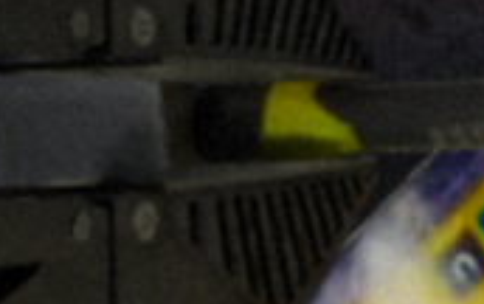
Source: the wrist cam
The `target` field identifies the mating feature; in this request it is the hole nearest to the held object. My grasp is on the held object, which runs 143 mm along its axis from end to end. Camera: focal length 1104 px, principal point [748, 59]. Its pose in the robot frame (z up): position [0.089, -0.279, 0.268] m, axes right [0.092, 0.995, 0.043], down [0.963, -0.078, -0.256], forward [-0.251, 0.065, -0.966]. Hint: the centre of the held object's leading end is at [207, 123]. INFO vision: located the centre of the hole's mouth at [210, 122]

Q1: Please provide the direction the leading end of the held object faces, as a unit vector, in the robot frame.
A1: [-0.05, -1.00, 0.00]
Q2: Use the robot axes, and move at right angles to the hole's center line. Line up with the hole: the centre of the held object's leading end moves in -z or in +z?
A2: -z
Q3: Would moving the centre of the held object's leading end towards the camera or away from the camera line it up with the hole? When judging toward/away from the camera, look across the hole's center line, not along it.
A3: away
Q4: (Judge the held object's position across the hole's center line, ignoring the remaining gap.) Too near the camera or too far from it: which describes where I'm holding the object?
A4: Too near the camera.
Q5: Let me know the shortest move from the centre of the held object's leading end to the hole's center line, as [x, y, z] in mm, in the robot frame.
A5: [-0.8, 0.0, -2.6]
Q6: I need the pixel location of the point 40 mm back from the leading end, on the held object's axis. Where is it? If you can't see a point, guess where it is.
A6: [434, 117]
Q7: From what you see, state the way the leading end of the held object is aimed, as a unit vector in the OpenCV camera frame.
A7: [-1.00, 0.03, -0.05]
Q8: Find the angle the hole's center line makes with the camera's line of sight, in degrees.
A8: 67°
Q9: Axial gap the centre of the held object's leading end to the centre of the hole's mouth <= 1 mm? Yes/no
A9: yes
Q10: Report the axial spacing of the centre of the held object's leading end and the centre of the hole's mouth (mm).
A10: 0.6 mm
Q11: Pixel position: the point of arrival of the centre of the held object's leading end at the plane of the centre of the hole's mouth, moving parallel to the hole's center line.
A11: [204, 123]
